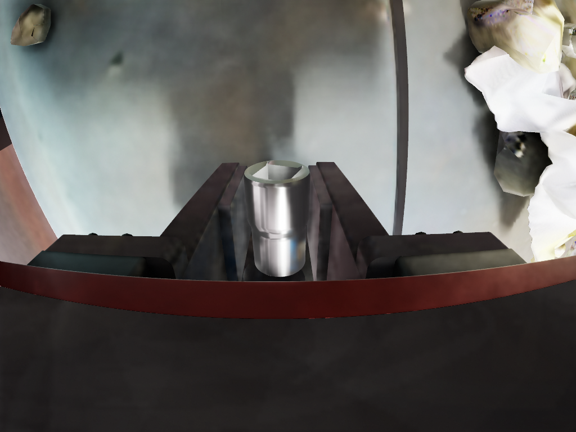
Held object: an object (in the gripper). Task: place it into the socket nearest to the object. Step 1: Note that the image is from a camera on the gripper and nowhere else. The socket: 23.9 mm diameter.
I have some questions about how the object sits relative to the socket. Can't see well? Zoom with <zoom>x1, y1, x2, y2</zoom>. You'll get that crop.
<zoom>210, 130, 420, 340</zoom>
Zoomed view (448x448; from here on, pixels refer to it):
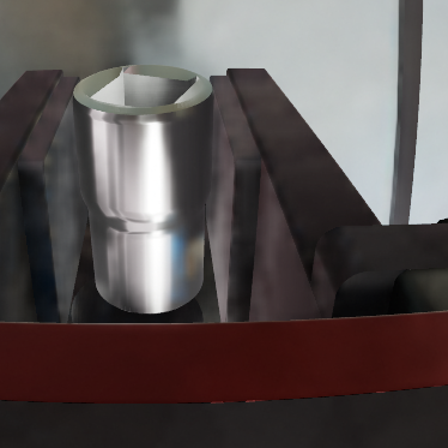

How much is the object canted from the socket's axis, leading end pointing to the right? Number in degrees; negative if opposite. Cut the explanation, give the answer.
8

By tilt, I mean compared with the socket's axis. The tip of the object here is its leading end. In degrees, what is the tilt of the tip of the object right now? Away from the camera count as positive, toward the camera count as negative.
-3°

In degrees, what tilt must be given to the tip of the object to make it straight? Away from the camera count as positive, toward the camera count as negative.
+3°

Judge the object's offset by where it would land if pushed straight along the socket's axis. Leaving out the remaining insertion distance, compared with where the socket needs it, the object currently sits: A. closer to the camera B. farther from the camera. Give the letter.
B
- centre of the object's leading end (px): [149, 280]
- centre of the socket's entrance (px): [137, 313]
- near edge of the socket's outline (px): [130, 363]
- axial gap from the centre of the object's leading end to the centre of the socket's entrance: 3.2 mm
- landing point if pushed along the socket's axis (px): [147, 293]
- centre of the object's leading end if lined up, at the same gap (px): [139, 301]
